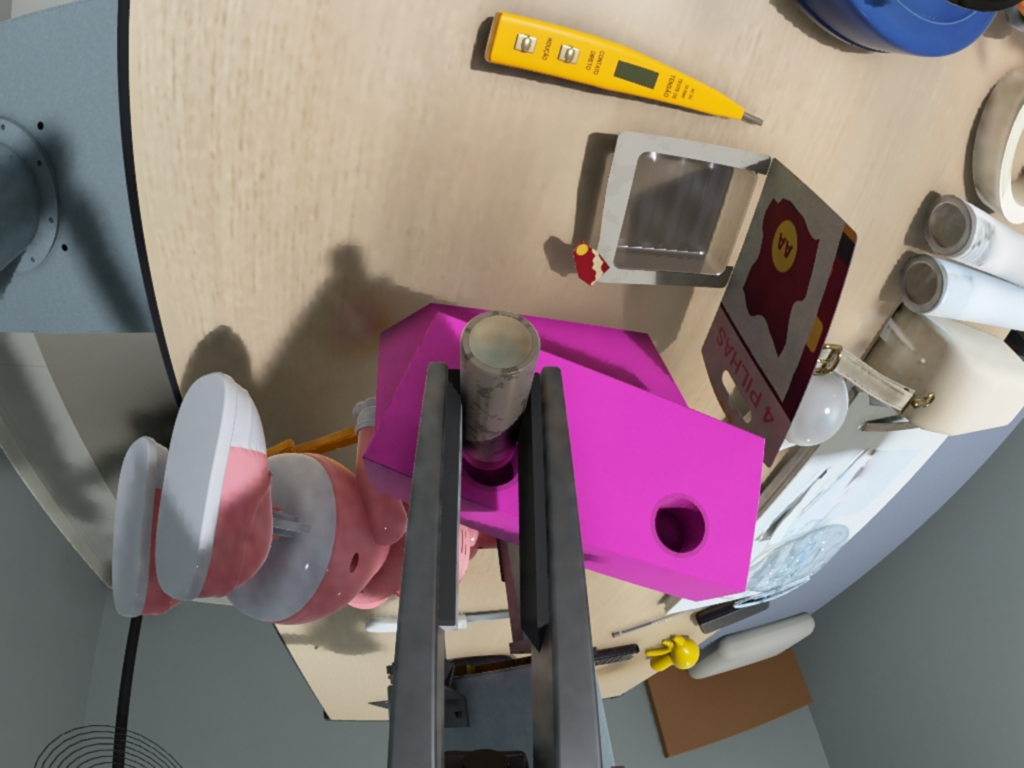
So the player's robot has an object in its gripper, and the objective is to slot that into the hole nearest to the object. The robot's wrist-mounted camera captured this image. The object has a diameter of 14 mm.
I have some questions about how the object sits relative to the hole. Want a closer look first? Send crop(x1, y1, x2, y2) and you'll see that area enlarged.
crop(390, 350, 580, 540)
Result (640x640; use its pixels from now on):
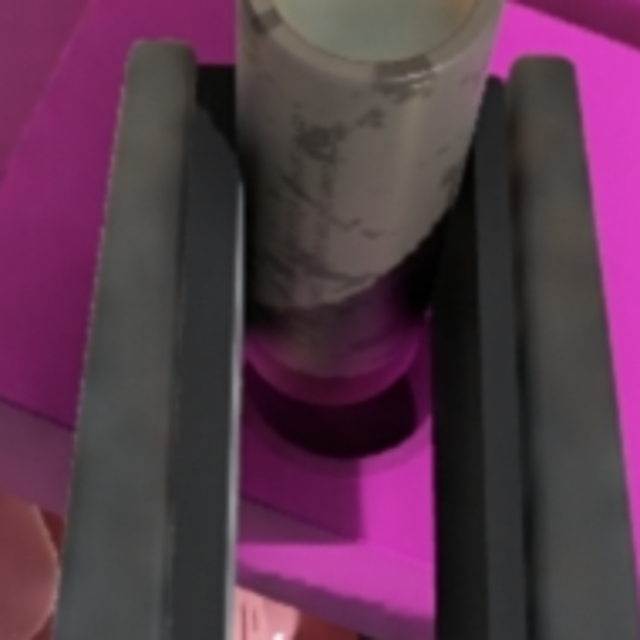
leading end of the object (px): (329, 327)
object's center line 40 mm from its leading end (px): (360, 68)
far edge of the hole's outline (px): (373, 273)
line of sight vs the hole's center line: 21.0°
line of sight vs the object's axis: 21.7°
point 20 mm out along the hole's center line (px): (376, 270)
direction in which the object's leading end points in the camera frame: [-0.09, 0.48, 0.87]
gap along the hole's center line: 11.5 mm
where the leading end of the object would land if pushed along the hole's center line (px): (313, 375)
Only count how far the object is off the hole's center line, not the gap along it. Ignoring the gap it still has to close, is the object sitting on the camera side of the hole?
Yes
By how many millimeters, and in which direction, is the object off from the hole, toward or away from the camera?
2.1 mm toward the camera
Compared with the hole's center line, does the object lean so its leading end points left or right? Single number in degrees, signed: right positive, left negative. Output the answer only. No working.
4.2
